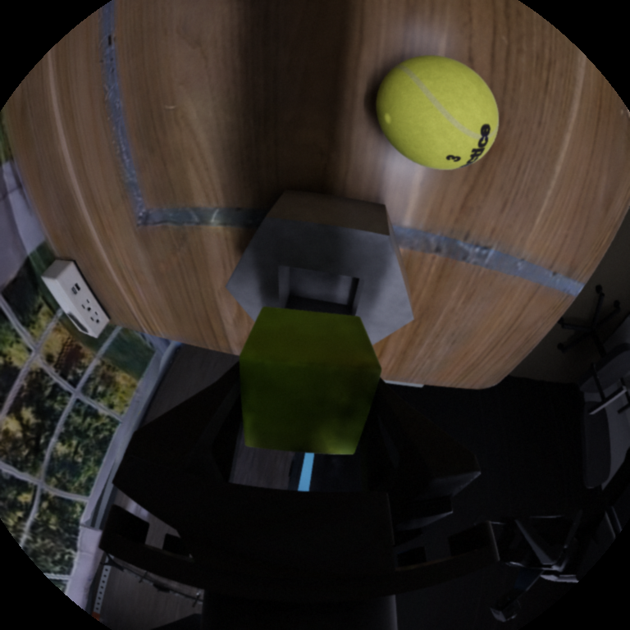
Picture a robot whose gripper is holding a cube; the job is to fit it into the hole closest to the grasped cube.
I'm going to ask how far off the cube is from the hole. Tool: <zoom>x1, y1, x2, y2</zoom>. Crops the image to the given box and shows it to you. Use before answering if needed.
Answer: <zoom>180, 180, 480, 480</zoom>
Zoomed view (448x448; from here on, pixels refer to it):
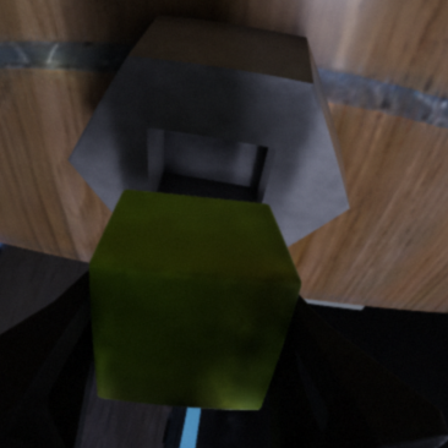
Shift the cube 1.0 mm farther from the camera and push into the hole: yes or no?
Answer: No. Swing the cube's tail end 6° left and 26° farther from the camera, pivoting on its leading end. Then make that move, and guide it straight in.
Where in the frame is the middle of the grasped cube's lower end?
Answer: (189, 259)
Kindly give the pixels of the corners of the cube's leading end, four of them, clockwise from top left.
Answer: (123, 187), (270, 202), (245, 317), (120, 305)
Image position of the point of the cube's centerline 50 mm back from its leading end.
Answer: (187, 344)
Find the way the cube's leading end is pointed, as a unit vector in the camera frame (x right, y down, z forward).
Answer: [-0.01, -0.39, 0.92]
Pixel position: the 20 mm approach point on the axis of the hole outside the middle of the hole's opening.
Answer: (199, 214)
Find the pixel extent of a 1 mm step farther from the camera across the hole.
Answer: 1.4
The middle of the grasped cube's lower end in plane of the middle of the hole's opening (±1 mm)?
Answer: No
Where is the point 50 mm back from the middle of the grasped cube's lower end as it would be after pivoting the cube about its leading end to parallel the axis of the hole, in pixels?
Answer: (163, 375)
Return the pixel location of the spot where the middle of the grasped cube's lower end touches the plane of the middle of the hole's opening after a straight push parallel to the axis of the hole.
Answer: (206, 182)
